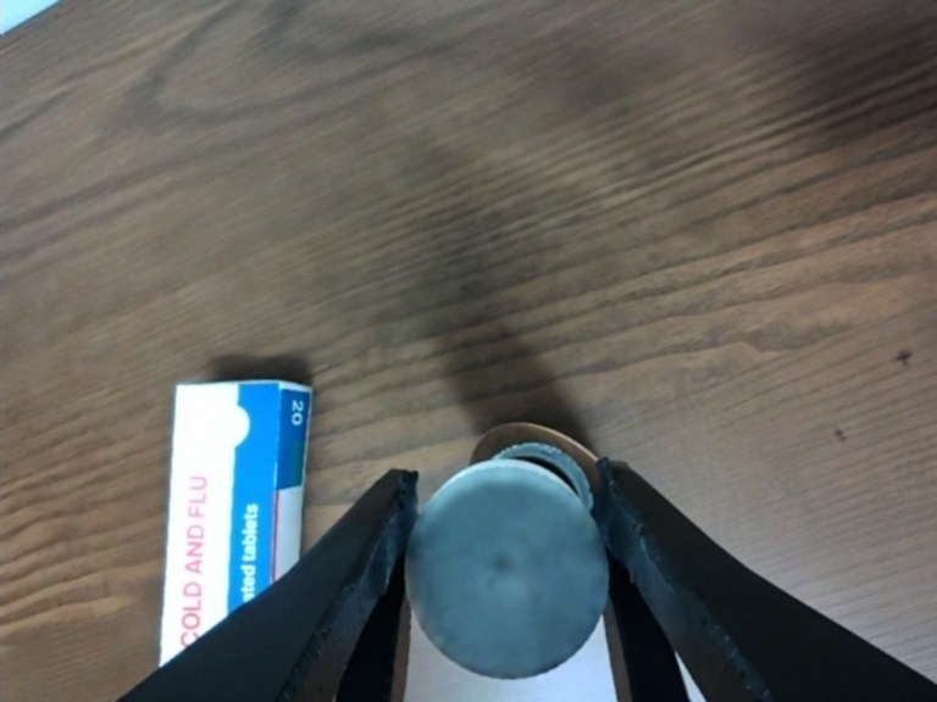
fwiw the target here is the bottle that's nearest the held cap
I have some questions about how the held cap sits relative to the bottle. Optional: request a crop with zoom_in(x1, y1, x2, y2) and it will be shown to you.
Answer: zoom_in(390, 410, 680, 700)
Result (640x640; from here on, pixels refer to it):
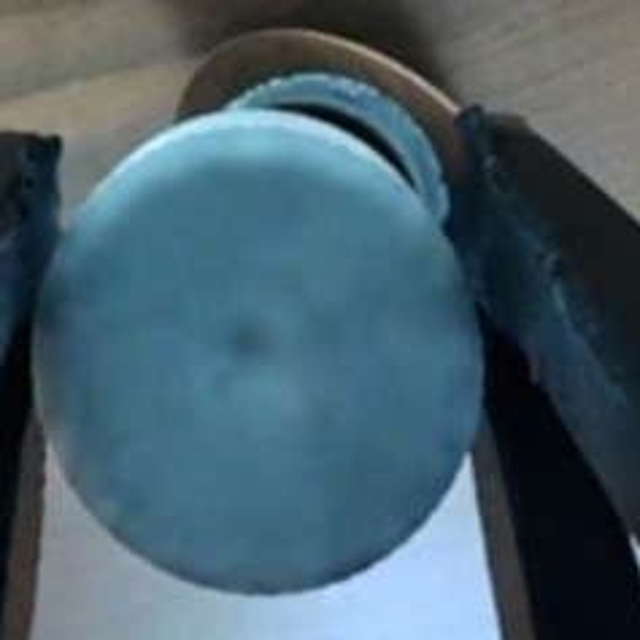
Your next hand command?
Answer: Swing the held cap's back end 7° left, pivoting on its leading end. Move the held cap 2 mm up in the image. Then guide it straight on.
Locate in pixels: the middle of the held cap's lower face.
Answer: [256, 308]
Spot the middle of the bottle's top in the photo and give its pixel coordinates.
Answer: [299, 225]
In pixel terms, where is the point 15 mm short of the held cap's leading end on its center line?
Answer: [253, 358]
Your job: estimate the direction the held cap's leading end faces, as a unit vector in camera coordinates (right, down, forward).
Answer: [0.08, 0.14, 0.99]
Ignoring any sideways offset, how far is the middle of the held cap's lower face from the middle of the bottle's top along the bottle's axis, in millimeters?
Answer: Can't tell exactly when looking along the axis: about 28 to 42 mm. A look from the side would help.
